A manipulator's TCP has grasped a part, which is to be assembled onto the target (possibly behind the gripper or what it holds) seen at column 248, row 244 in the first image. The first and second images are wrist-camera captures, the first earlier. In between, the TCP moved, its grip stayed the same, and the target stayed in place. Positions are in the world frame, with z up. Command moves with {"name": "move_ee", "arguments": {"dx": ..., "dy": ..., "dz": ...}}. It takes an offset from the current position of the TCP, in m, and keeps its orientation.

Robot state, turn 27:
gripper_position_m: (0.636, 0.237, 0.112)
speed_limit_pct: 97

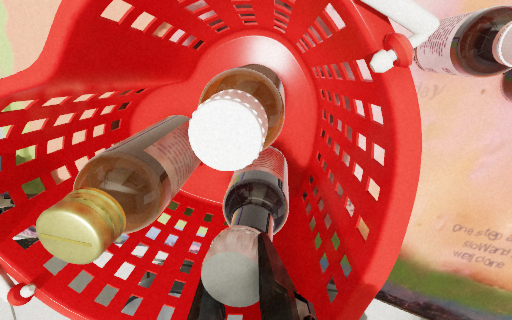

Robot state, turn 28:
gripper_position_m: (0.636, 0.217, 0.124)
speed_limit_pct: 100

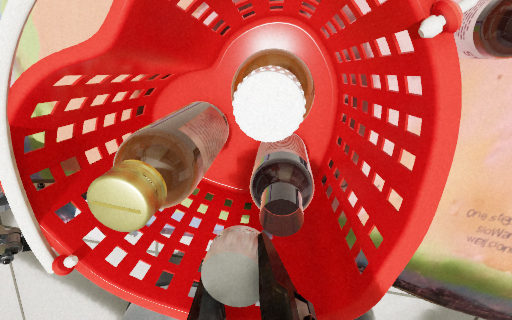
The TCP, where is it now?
(0.636, 0.217, 0.124)
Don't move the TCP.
{"name": "move_ee", "arguments": {"dx": 0.000, "dy": 0.000, "dz": 0.000}}
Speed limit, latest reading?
100%
